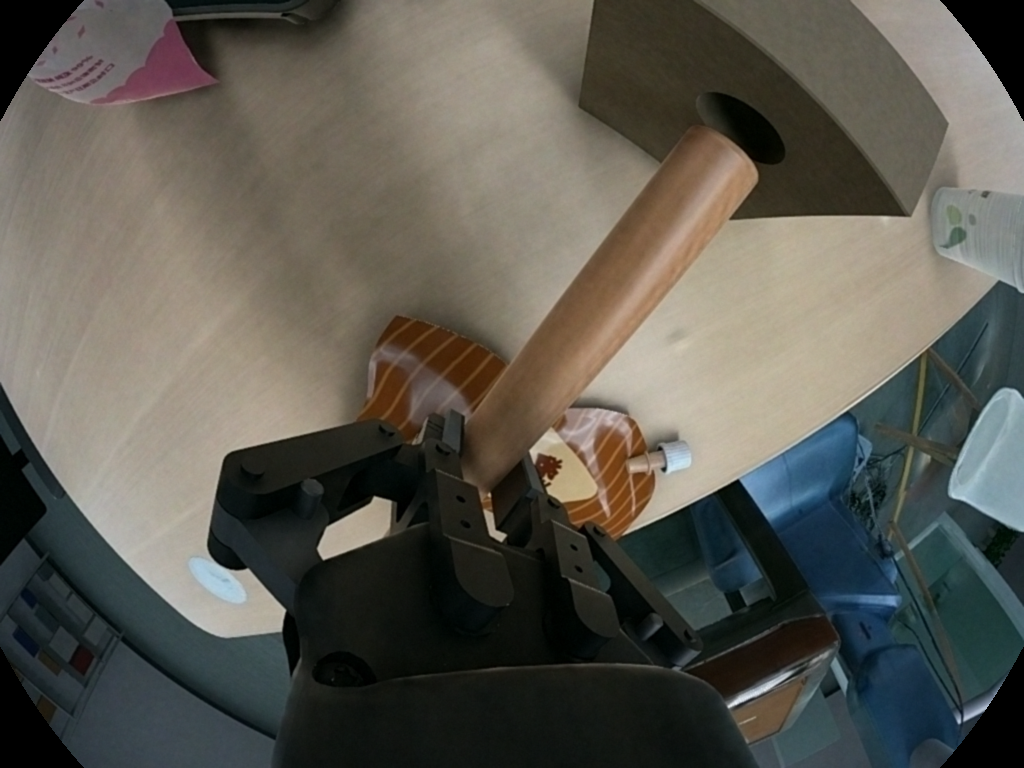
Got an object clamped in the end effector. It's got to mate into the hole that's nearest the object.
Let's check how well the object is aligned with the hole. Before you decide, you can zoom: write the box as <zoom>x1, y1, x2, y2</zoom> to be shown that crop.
<zoom>550, 0, 910, 360</zoom>
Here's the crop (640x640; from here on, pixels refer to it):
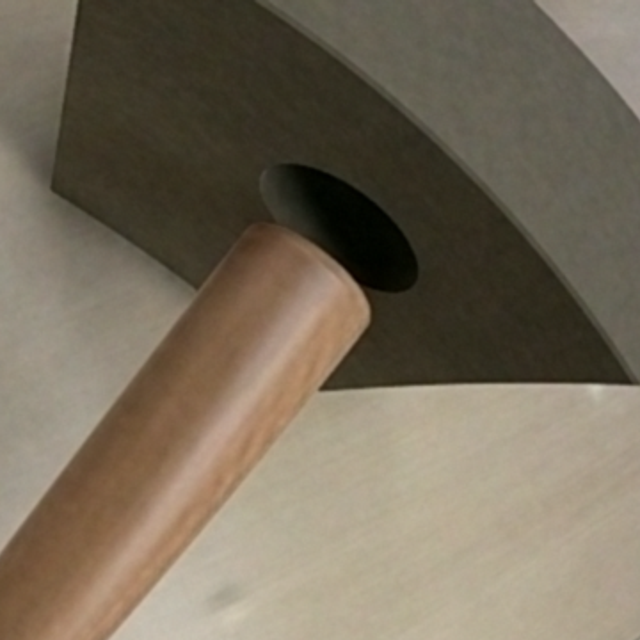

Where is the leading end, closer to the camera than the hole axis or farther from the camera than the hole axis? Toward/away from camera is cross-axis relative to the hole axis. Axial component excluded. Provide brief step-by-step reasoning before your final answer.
Leading end at [314, 267], hole at [337, 230]
Gap along the axis ≈ 8.0 mm
Pushed straight in, it lands at [336, 235]
Its miss has a component of 4.6 px farther from the camera
Scale that way ≈ 2.62 px/mm
Offset = 4.6 / 2.62 = 1.8 mm
Answer: Farther

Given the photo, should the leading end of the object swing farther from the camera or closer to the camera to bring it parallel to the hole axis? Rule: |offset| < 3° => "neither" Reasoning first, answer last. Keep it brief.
If it were straight, the object would be seen about 65° from end-on
It's seen about 73° from end-on
Its tail end leans 73 - 65 = 8° farther from the camera, so its leading end points closer to the camera
Answer: Farther

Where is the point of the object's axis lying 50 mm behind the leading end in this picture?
[138, 492]

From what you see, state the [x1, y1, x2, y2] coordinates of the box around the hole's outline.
[260, 163, 418, 292]

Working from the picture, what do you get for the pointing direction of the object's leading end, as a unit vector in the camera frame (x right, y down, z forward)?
[0.54, -0.69, -0.48]
